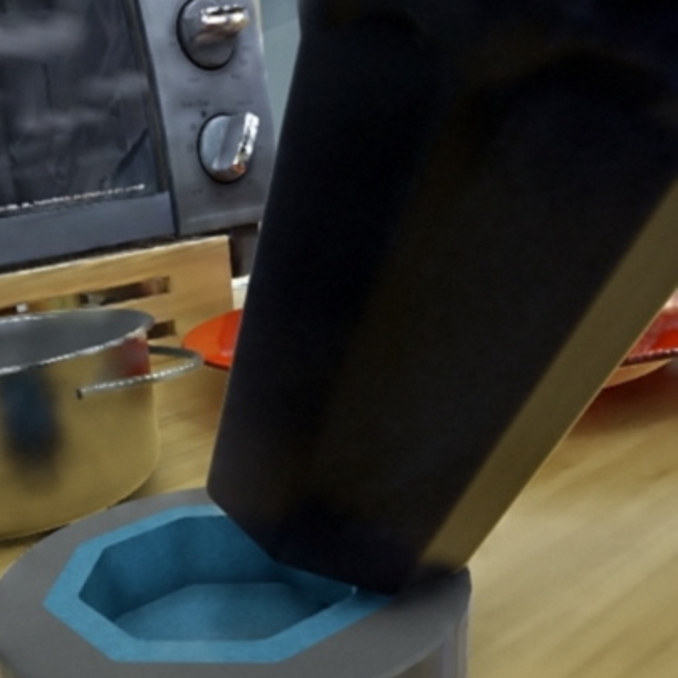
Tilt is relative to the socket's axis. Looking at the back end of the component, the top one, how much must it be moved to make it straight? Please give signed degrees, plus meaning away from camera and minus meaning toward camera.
+12°
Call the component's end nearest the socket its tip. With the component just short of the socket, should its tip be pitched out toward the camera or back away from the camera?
Out toward the camera
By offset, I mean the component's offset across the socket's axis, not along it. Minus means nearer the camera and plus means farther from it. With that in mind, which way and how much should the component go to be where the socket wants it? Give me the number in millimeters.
-4 mm
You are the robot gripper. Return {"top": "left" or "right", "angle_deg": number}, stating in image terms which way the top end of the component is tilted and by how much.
{"top": "right", "angle_deg": 21}
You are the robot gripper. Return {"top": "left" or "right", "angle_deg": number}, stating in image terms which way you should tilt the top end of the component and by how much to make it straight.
{"top": "left", "angle_deg": 21}
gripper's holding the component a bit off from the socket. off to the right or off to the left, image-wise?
to the right
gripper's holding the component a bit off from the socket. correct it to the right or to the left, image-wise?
to the left
